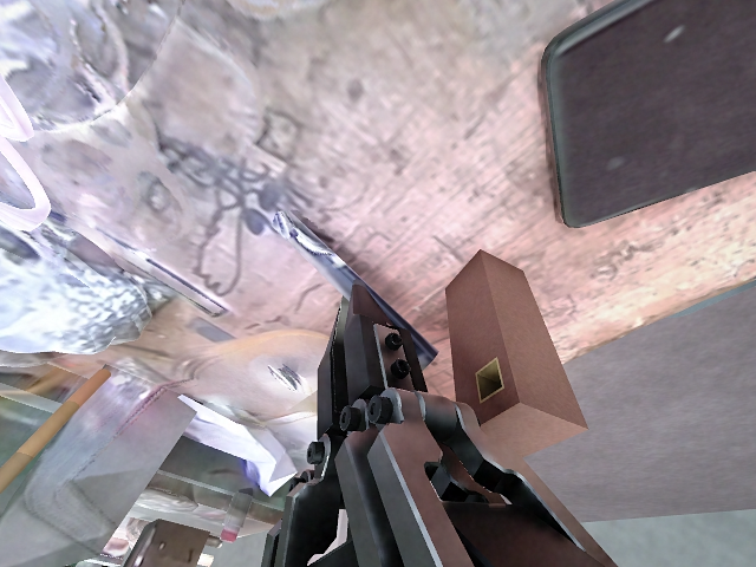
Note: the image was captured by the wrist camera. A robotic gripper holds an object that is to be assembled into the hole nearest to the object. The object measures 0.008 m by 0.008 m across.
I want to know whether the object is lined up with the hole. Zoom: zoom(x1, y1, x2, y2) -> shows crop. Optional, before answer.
zoom(400, 280, 560, 440)
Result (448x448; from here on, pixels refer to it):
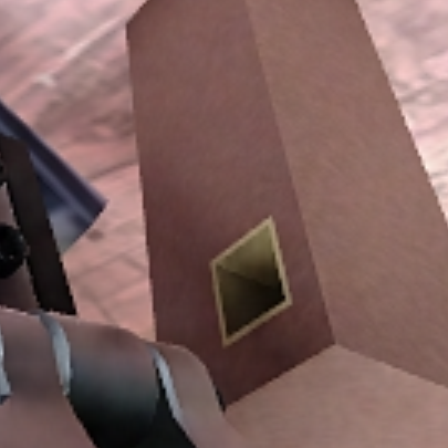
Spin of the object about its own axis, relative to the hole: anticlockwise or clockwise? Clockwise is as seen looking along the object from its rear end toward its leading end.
anticlockwise
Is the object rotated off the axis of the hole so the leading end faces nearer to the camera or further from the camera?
nearer
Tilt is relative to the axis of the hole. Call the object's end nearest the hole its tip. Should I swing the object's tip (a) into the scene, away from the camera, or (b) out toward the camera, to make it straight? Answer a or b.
a
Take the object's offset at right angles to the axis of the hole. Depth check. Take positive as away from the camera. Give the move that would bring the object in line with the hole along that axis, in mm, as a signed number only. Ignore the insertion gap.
-17
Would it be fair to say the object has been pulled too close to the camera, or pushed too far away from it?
pushed
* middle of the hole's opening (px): x=247, y=281
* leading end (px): x=84, y=230
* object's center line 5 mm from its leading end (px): x=59, y=205
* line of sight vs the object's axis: 86 degrees
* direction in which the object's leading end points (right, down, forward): [0.72, 0.67, -0.21]
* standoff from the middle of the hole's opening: 16 mm
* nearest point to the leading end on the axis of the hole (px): x=144, y=240
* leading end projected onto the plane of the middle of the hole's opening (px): x=177, y=266
